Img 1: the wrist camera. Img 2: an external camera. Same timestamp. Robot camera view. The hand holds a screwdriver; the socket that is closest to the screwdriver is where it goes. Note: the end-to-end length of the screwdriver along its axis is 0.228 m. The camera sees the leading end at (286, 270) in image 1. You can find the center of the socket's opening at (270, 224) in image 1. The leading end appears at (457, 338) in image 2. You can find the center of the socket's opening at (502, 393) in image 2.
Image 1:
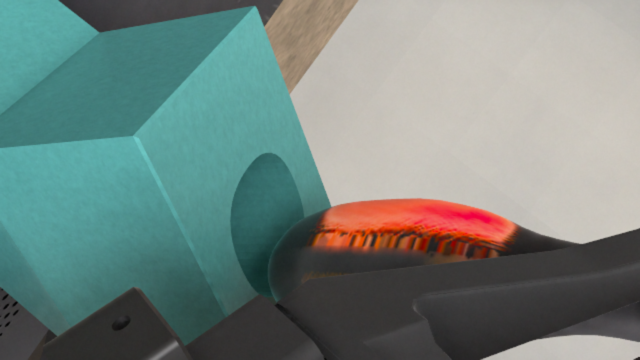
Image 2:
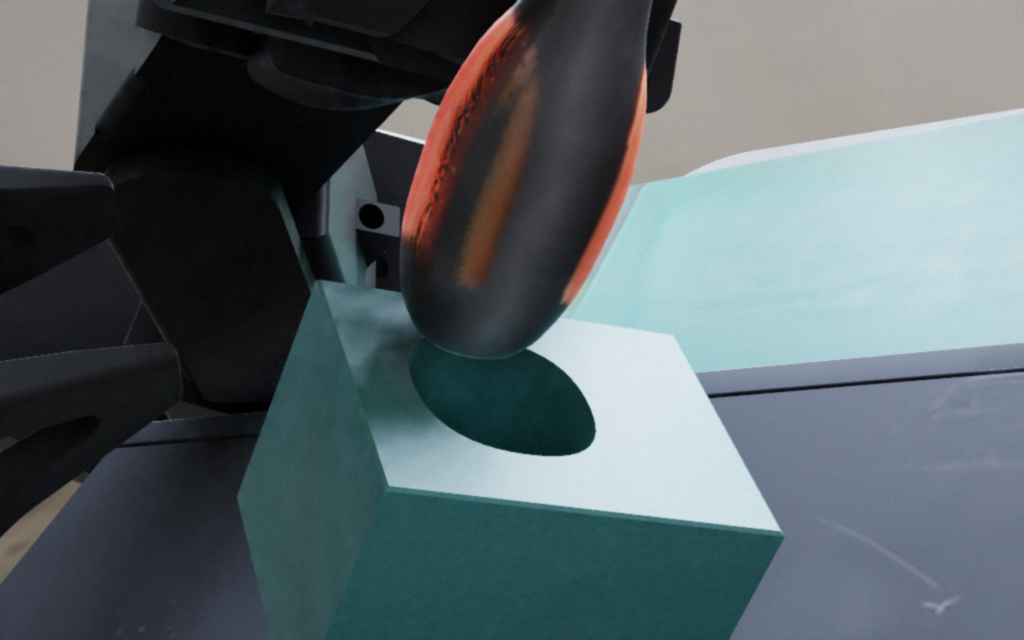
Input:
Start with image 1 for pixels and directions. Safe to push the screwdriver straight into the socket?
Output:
No. Swing the screwdriver's back end 2.8° toward the top of the picture and 6.3° further from the camera, pivoting on its leading end. Move the screwdriver 10.7 mm toward the top of the picture and 0.5 mm further from the camera. Then guide it straight in.
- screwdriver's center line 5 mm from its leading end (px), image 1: (304, 271)
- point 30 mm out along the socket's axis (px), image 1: (389, 221)
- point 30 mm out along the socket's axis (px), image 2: (567, 242)
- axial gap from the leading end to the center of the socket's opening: 4.6 mm
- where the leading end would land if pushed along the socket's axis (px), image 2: (448, 360)
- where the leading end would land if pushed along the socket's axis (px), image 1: (269, 270)
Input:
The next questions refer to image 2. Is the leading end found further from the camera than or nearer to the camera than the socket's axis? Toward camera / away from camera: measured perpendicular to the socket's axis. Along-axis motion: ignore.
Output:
further
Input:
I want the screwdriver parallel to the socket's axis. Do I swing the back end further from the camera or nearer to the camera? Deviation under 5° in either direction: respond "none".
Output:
nearer
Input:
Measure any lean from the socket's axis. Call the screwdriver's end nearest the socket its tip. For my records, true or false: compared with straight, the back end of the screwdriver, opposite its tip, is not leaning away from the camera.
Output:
False
